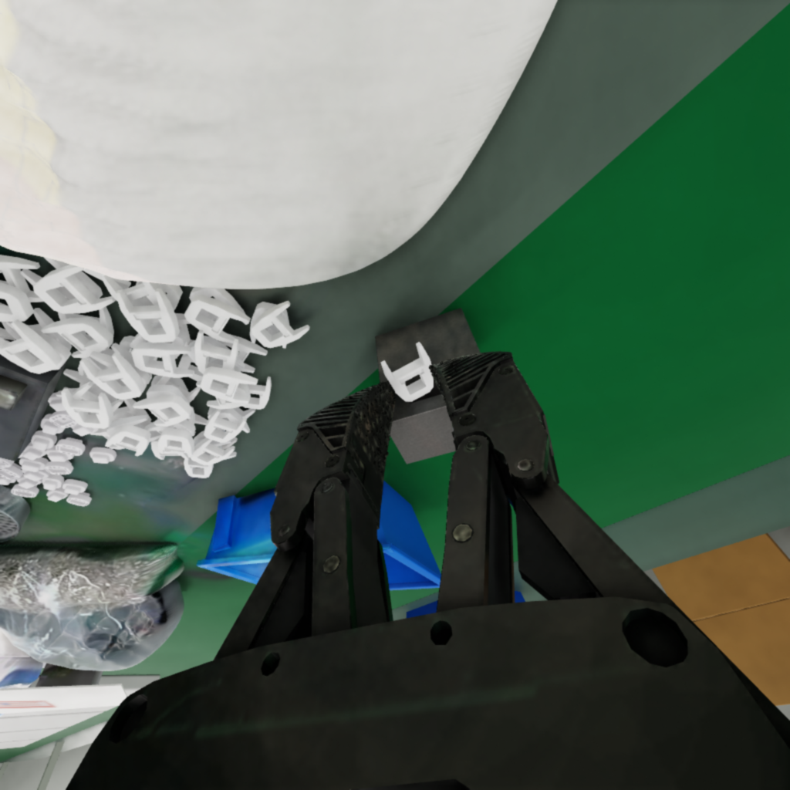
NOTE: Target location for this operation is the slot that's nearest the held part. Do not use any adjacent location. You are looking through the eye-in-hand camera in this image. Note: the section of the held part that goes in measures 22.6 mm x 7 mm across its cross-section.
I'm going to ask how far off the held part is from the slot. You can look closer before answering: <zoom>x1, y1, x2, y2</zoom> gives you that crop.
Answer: <zoom>370, 310, 500, 440</zoom>
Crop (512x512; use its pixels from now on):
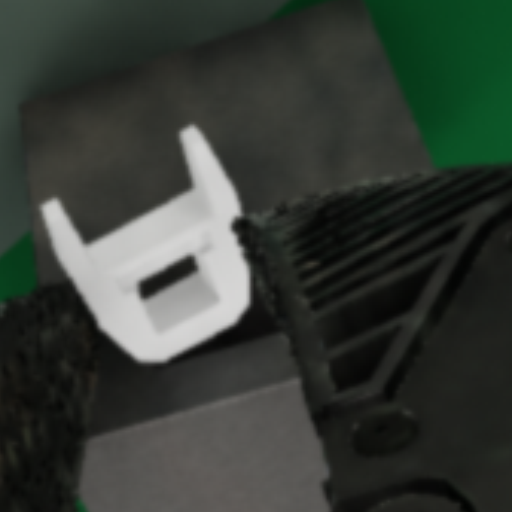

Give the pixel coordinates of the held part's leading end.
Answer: [189, 328]

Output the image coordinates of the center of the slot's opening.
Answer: [227, 320]

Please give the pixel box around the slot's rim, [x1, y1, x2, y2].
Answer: [135, 269, 325, 372]

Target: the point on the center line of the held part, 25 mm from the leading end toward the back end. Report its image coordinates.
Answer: [138, 206]

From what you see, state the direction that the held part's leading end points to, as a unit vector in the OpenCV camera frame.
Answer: [0.30, 0.59, 0.75]

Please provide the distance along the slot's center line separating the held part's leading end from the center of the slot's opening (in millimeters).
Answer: 1 mm

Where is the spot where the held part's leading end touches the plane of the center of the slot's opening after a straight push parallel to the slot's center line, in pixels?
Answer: [192, 335]

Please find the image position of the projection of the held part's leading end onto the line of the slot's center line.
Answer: [224, 313]

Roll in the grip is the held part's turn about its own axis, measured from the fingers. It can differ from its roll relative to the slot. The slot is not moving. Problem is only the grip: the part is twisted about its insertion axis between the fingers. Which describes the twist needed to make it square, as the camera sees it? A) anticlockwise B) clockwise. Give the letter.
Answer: B

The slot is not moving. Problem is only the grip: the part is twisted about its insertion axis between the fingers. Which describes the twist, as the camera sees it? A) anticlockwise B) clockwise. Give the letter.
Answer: A

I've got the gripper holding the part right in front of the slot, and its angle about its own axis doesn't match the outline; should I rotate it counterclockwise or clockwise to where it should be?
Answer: Rotate it 15° clockwise.

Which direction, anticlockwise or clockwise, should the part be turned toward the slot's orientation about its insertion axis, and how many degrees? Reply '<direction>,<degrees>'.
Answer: clockwise,15

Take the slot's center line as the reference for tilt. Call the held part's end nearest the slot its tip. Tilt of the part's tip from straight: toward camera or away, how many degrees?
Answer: Away, 4°

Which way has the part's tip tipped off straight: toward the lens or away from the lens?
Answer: Away from the lens, by 4°.
